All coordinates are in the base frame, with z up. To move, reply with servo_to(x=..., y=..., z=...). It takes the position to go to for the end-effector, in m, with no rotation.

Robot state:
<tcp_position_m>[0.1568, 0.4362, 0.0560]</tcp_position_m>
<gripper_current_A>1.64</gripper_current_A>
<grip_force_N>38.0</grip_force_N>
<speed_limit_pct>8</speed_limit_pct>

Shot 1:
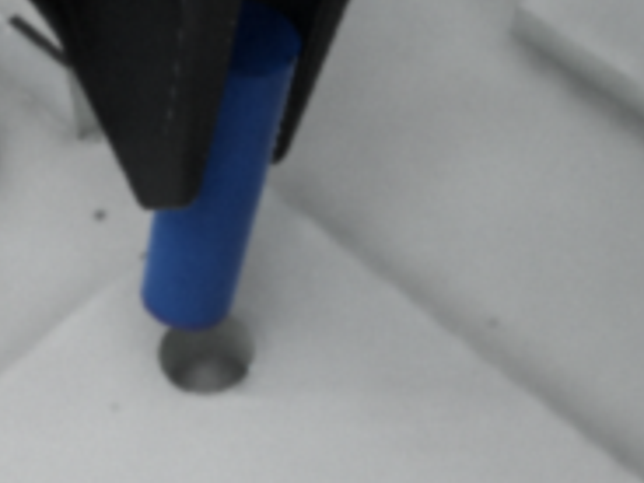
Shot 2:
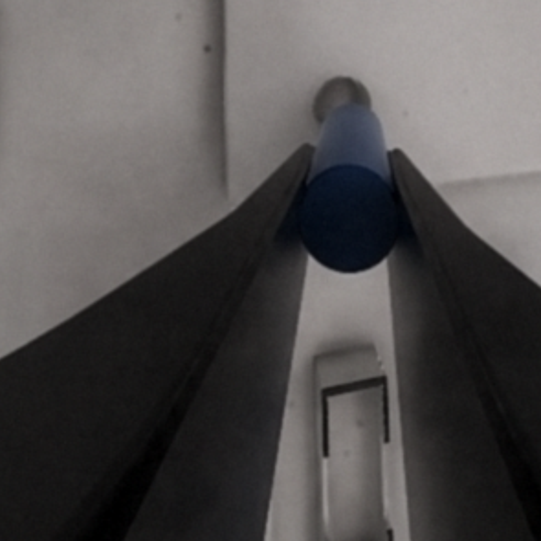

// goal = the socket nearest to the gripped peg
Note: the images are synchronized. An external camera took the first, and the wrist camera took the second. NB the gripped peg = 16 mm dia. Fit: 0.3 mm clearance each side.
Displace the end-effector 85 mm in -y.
servo_to(x=0.1568, y=0.3512, z=0.0560)
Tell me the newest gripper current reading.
1.64 A
